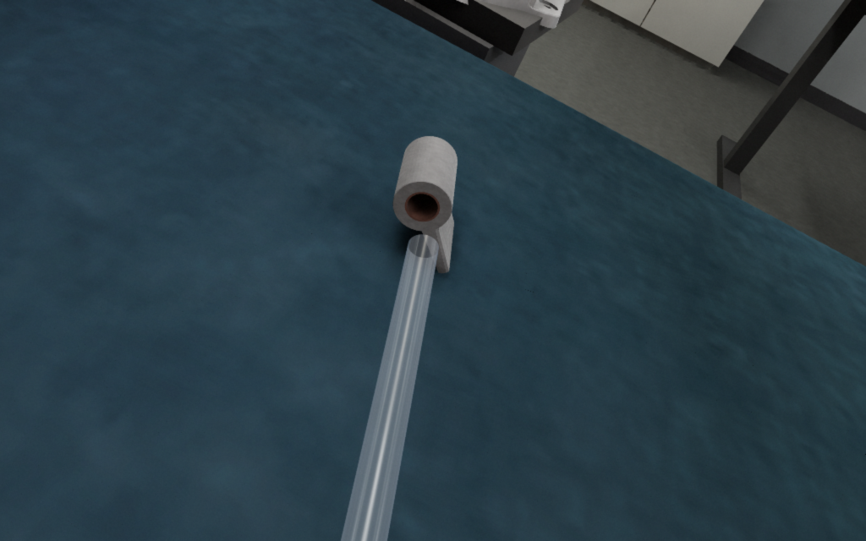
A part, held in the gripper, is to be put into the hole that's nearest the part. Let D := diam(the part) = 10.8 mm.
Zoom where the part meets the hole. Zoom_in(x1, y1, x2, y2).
zoom_in(320, 140, 490, 310)
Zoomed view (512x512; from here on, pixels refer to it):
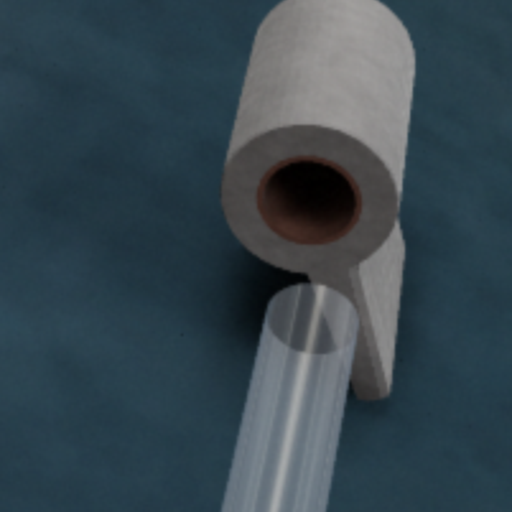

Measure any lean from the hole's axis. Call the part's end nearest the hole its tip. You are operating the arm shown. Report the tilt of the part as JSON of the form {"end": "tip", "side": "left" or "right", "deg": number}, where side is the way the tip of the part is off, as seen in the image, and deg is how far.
{"end": "tip", "side": "right", "deg": 2}

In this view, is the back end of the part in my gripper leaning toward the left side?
Yes

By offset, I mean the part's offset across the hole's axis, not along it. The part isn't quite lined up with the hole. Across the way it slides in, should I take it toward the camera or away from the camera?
toward

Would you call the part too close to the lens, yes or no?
No

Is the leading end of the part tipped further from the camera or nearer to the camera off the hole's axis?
nearer

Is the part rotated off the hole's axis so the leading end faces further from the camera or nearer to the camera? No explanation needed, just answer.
nearer

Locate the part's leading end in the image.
[312, 319]

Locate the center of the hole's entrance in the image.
[309, 201]

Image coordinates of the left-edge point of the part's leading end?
[266, 310]

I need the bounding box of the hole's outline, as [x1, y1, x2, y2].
[263, 161, 355, 240]

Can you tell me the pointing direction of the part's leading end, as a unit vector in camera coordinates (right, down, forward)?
[0.12, -0.68, 0.72]

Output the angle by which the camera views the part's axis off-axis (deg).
42 degrees

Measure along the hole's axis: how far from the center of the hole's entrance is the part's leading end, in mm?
20.1 mm

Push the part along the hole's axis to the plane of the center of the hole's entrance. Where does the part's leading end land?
[327, 224]

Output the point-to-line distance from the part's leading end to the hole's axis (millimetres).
4.0 mm
